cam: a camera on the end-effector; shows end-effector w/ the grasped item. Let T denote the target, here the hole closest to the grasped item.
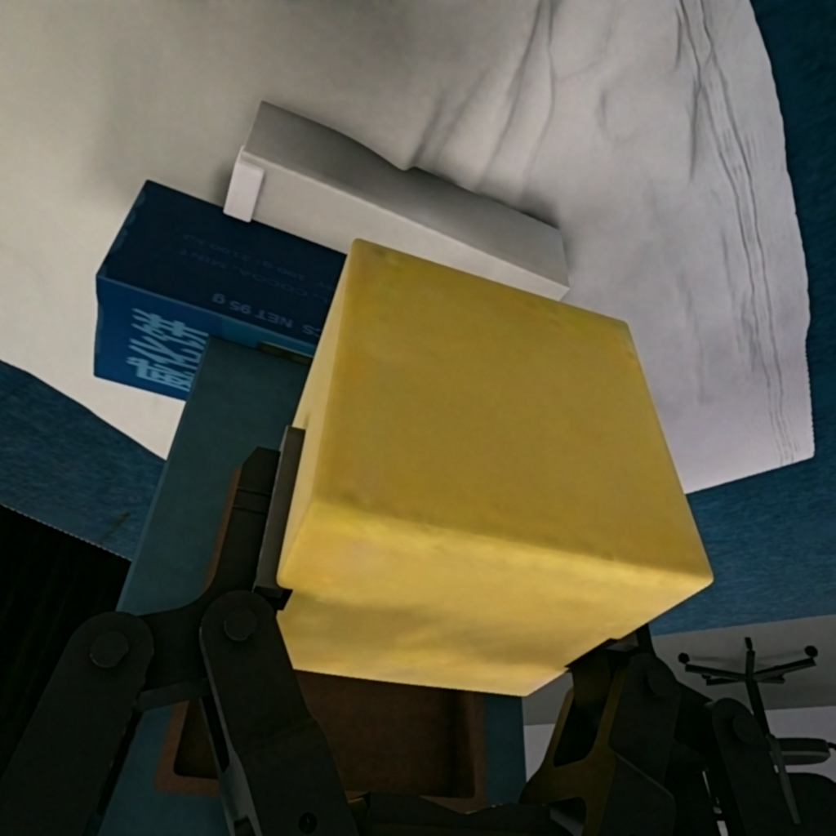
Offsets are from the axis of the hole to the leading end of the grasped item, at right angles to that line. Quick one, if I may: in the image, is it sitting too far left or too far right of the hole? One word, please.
right
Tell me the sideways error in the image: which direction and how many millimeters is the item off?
Right, 6.8 mm
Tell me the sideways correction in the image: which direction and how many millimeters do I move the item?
Left, 6.8 mm
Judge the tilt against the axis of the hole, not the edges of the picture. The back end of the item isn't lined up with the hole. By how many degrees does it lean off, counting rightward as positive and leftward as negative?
-5°
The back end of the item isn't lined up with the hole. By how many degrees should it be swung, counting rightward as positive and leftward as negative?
+5°
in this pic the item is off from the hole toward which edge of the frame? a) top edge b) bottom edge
a
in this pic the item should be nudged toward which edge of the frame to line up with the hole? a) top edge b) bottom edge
b
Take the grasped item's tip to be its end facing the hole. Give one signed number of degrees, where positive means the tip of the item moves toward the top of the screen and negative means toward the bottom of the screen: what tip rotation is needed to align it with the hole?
6
